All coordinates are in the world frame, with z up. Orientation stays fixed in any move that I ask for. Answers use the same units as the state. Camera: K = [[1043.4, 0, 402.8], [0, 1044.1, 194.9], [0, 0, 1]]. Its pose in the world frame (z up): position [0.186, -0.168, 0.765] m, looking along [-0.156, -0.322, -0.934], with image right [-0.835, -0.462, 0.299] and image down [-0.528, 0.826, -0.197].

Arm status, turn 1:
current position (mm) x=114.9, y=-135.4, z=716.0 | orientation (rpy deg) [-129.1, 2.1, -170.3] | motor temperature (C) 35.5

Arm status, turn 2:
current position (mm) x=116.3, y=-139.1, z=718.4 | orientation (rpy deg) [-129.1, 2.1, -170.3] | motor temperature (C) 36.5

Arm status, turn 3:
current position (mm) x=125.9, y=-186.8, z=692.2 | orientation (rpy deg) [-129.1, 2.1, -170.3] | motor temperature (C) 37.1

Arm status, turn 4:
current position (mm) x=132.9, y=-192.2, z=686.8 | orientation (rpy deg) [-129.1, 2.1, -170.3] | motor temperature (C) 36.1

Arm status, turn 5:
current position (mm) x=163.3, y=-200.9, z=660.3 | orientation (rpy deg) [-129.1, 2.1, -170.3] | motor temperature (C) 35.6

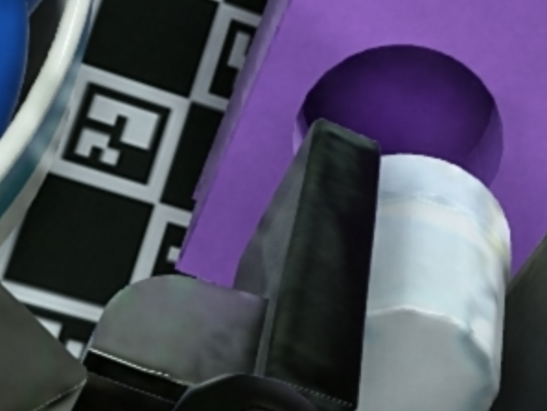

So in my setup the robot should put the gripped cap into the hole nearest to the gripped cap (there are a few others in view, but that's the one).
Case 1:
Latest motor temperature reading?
35.6 C
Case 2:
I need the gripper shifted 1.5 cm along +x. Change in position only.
x=15.0, y=0.0, z=0.0
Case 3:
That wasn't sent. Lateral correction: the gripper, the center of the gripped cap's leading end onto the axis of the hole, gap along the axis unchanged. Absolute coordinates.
x=165.4, y=-202.7, z=662.4
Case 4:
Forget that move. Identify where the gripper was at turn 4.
x=132.9, y=-192.2, z=686.8
